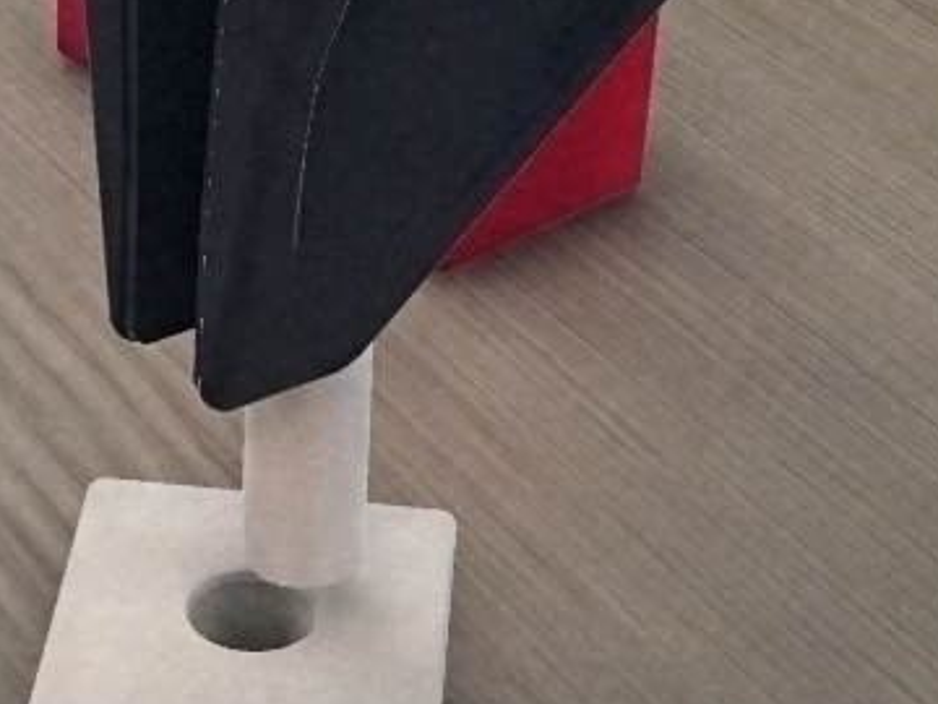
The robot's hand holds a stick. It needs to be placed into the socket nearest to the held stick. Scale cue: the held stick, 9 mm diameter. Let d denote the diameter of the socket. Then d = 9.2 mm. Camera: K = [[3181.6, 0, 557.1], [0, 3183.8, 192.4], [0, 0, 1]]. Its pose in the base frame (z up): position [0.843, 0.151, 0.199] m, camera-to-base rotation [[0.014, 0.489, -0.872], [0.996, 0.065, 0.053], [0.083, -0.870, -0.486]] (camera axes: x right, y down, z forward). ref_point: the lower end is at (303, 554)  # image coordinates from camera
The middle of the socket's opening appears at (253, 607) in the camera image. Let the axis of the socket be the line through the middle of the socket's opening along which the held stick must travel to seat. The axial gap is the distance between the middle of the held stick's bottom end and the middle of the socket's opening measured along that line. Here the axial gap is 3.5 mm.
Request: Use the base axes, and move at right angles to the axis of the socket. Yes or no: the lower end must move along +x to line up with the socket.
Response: yes
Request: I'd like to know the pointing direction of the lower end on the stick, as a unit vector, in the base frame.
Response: [-0.02, 0.02, -1.00]
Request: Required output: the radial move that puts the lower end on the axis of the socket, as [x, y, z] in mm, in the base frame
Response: [2.1, -3.4, 0.0]
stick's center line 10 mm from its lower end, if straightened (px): (309, 441)
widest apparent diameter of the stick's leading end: 122 px
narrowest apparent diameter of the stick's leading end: 74 px
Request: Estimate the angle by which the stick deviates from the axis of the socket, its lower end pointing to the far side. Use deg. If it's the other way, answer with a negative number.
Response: 1
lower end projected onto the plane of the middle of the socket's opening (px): (301, 592)
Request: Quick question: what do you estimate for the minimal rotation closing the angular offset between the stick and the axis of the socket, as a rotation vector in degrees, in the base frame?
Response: [-1, -1, 0]
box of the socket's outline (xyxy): [188, 568, 317, 646]
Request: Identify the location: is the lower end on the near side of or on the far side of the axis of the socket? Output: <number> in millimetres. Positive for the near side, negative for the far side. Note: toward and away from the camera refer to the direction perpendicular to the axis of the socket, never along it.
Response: -2
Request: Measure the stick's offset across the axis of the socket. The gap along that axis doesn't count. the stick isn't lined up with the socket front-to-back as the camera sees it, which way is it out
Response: back, away from the camera
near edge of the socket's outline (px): (250, 647)
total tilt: 2°
